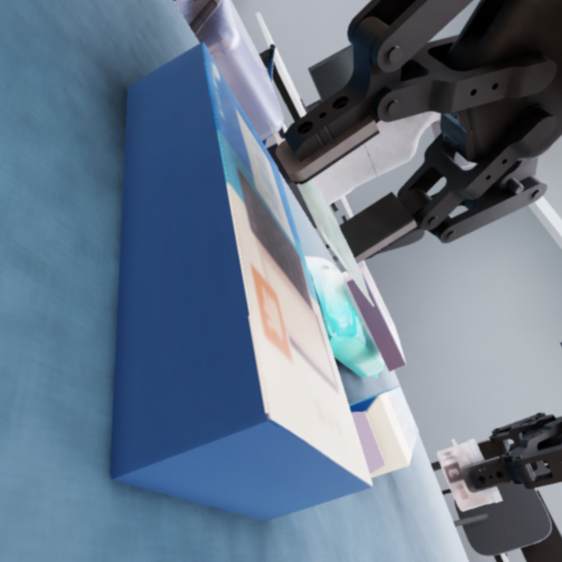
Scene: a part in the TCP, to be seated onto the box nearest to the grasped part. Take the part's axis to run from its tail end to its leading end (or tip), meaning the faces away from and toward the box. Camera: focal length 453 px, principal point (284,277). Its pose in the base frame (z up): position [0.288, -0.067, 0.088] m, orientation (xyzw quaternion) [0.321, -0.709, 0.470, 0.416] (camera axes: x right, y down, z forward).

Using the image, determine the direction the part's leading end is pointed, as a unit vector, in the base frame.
[-0.10, 0.04, -0.99]
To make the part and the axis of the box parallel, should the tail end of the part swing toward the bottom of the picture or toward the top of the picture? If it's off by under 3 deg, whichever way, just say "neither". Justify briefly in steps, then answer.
Leading end at (317,212)
10 mm back along its center line: (336,200)
If it were straight, that would be at (337,202)
The difference has a component of 2.3 px toward the top of the picture
At about 2.24 px/mm, that's 2.3 / 2.24 = 1.0 mm
Its tail end leans asin(1.0 / 10) = 6° that way, so its leading end points toward the bottom of the picture
Answer: Down
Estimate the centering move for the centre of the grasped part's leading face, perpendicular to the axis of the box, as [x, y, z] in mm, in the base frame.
[-0.2, -1.0, 0.0]
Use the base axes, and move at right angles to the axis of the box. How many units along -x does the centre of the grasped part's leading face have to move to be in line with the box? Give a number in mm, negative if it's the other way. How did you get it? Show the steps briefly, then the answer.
Move toward the bottom of the picture ≈ 0.0 mm, along [-0.98, 0.20, 0.00]
Move to the far side ≈ 1.0 mm, along [-0.20, -0.98, 0.00]
x: 0.0 × -0.98 + 1.0 × -0.2 = -0.2 mm
Answer: 0.2
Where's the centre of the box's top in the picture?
(277,231)
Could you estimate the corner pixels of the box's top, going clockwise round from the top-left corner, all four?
(203,39), (278,166), (375,486), (272,418)
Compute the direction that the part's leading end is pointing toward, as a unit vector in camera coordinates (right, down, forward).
[-0.85, 0.49, 0.20]
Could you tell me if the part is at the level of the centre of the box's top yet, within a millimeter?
No
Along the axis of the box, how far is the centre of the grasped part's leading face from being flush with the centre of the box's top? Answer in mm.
20.6 mm
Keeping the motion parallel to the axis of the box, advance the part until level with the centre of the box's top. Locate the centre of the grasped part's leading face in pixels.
(276,231)
